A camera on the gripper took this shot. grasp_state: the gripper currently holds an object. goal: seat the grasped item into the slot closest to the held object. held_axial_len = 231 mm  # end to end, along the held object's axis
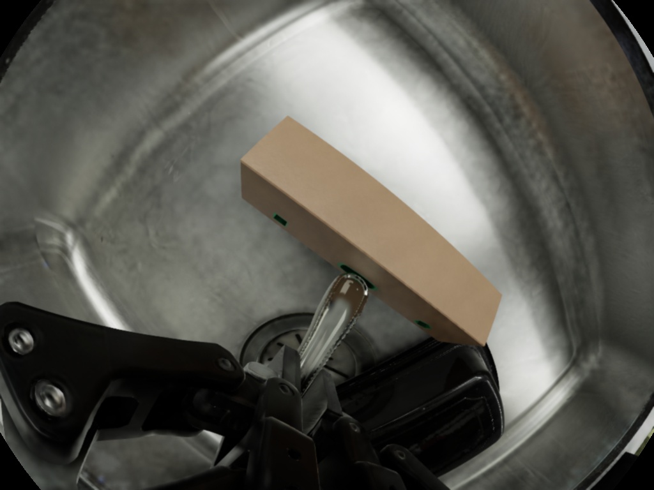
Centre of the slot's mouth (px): [357, 277]
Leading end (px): [357, 278]
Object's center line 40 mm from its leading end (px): [320, 342]
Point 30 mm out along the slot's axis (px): [327, 325]
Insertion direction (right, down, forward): [0.53, -0.78, 0.34]
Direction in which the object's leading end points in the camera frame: [0.48, -0.68, 0.55]
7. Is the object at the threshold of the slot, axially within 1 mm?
Yes
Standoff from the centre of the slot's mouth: 1 mm
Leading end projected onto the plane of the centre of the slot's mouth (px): [358, 277]
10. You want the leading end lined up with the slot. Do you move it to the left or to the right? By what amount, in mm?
0 mm
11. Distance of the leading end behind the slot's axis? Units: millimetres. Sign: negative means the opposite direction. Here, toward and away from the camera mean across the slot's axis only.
-1
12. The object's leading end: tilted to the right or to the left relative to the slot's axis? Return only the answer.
Left
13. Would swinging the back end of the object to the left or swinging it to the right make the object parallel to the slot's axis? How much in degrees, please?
Left, 2 degrees
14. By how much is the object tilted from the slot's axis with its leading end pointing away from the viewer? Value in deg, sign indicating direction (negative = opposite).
13
